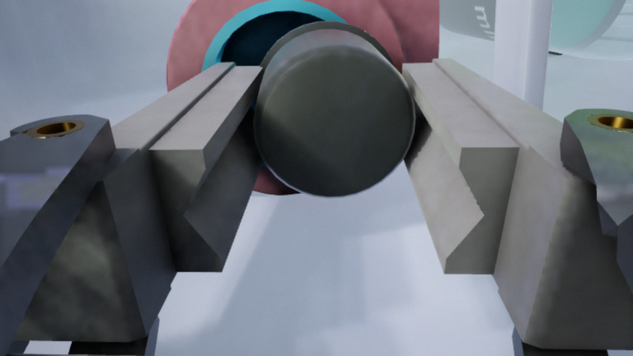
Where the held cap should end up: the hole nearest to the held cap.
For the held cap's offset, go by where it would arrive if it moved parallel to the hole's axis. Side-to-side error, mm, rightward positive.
10.0 mm

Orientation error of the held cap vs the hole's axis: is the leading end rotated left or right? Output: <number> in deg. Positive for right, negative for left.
0
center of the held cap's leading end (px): (326, 96)
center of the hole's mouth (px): (288, 92)
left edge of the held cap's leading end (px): (255, 104)
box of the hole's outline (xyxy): [211, 11, 365, 161]
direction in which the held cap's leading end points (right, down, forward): [-0.06, -0.46, 0.89]
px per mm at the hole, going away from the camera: 3.6
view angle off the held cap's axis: 17°
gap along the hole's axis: 4.7 mm
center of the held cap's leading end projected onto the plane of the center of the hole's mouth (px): (325, 91)
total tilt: 0°
